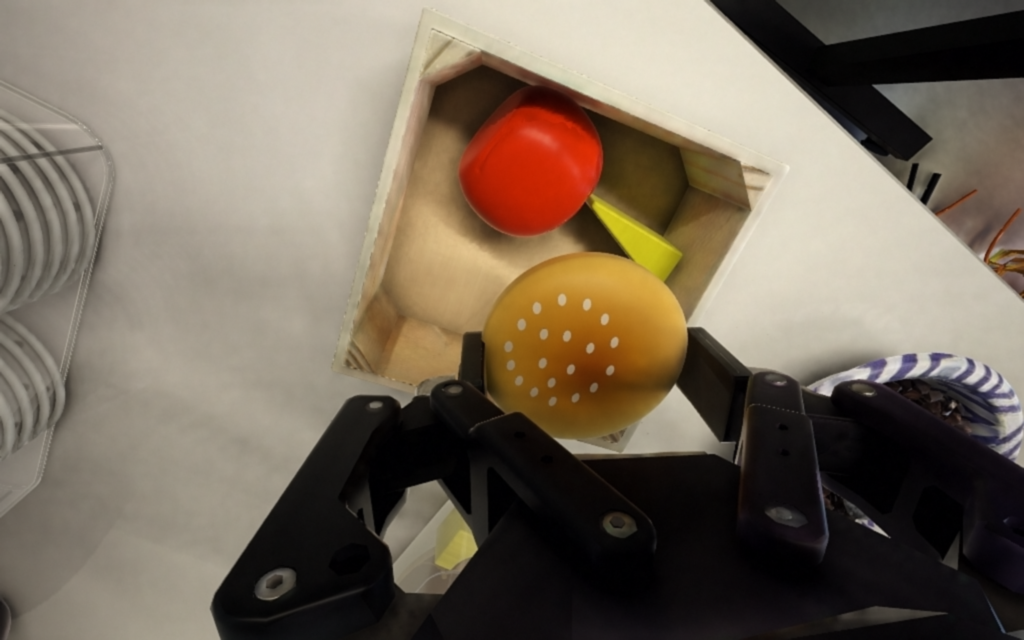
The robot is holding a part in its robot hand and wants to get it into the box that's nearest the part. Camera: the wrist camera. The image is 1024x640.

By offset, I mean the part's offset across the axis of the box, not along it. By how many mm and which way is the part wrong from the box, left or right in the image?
5 mm right

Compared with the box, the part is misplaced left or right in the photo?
Right

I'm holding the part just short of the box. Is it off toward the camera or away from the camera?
It's off away from the camera.

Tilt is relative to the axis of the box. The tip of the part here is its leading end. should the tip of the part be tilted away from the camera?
yes
